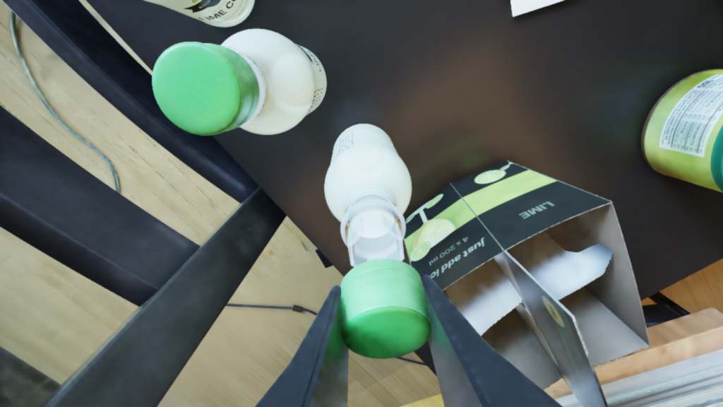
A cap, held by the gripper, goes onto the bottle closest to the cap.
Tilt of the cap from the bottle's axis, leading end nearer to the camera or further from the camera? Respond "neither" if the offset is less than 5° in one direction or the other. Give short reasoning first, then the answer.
If it were straight, the cap would be seen about 37° from end-on
It's seen about 50° from end-on
Its back end leans 50 - 37 = 13° further from the camera, so its leading end points nearer to the camera
Answer: nearer
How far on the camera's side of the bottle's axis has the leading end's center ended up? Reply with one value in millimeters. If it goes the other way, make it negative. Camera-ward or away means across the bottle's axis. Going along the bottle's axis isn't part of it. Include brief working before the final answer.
Leading end at (381, 287), bottle at (376, 252)
Gap along the axis ≈ 14.3 mm
Pushed straight on, it lands at (377, 263)
Its miss has a component of 11.3 px further from the camera
Scale that way ≈ 2.45 px/mm
Offset = 11.3 / 2.45 = 4.6 mm
Answer: -4.6
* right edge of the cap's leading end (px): (421, 283)
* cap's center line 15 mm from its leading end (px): (386, 330)
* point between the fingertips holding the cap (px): (378, 287)
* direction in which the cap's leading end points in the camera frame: [-0.05, -0.57, 0.82]
